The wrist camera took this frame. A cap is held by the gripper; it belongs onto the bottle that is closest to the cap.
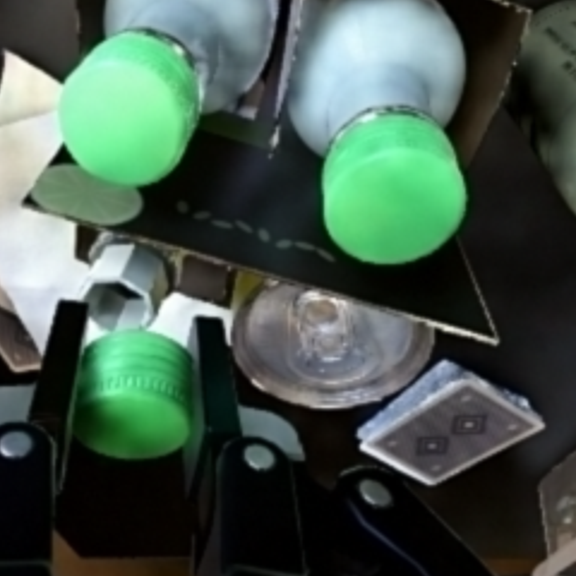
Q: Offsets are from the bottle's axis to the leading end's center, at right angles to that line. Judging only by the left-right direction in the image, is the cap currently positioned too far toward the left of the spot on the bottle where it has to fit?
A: No
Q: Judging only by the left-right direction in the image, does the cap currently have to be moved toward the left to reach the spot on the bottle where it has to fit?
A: Yes
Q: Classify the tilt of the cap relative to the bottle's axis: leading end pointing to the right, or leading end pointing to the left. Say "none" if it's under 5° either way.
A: Left
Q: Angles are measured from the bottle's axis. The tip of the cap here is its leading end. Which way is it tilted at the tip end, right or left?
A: left
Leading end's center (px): (136, 363)
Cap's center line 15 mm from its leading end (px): (133, 421)
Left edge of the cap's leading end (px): (80, 351)
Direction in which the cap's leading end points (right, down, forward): [-0.01, -0.71, 0.71]
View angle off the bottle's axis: 44.2°
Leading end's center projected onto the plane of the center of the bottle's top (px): (154, 314)
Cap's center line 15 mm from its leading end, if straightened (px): (117, 416)
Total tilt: 12.9°
